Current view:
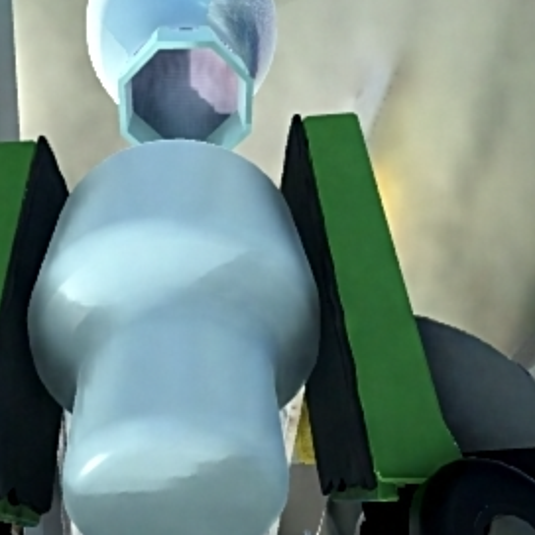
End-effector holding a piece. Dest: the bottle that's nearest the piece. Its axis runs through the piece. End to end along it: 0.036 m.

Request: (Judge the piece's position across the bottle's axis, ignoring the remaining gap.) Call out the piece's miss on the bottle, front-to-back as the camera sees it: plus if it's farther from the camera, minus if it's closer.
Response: +10.5 mm
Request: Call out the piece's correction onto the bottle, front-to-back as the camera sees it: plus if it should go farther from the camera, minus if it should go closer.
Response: -10.5 mm
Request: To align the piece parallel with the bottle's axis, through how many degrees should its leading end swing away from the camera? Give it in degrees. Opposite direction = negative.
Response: 1
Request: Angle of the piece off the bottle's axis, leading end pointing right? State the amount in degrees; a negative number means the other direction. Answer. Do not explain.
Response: 0
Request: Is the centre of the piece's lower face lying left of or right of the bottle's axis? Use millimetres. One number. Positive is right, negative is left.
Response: -2.1
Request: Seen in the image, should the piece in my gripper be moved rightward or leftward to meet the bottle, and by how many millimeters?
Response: Rightward, 2.1 mm
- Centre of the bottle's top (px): (185, 108)
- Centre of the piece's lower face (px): (176, 240)
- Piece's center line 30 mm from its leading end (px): (176, 436)
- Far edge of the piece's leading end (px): (178, 327)
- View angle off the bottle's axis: 19 degrees
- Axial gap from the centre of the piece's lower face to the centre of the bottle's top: 30.9 mm
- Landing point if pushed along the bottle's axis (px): (176, 155)
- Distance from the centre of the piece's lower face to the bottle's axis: 10.7 mm
